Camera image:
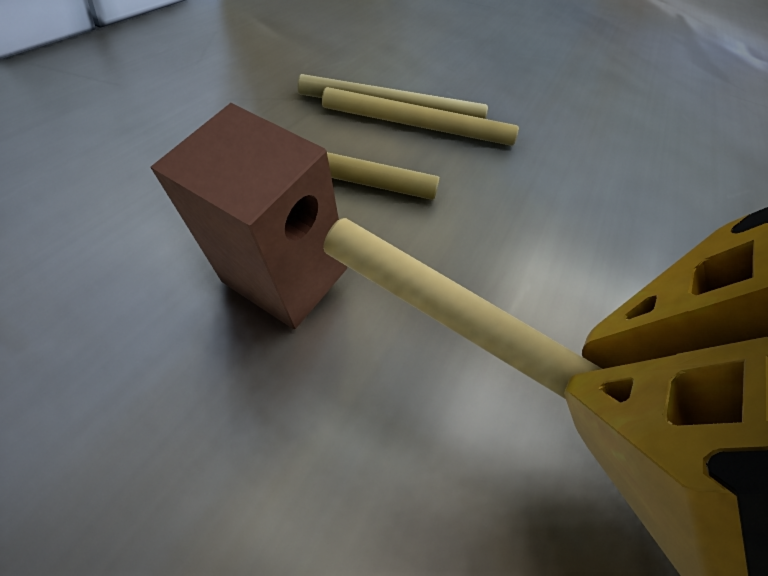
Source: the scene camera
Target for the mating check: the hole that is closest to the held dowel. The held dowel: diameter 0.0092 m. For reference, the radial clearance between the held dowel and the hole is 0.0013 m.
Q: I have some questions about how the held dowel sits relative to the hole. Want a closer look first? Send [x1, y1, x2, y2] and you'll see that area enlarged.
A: [220, 120, 460, 360]
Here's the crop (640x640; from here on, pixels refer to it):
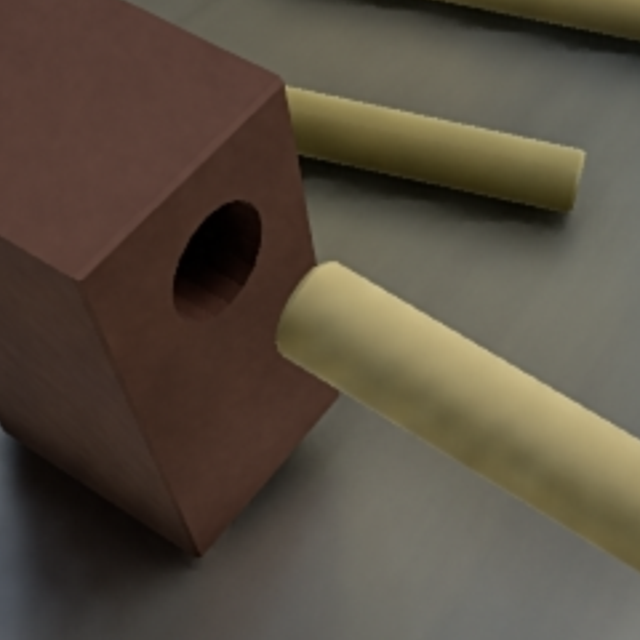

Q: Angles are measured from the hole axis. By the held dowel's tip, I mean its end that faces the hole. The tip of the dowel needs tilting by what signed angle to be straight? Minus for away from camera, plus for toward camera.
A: -8°

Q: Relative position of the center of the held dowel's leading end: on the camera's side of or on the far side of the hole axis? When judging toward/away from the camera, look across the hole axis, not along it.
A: Far side

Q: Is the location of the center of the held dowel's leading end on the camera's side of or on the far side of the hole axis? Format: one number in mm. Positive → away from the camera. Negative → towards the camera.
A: 1

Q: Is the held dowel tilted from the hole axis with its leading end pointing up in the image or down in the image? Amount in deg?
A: Up, 2 degrees
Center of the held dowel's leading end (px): (303, 305)
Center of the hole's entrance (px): (218, 262)
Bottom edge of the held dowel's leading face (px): (276, 352)
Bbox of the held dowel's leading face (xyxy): [272, 258, 334, 351]
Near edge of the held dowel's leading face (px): (287, 296)
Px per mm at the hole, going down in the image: 11.6
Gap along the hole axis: 8 mm
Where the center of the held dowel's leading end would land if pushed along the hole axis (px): (228, 263)
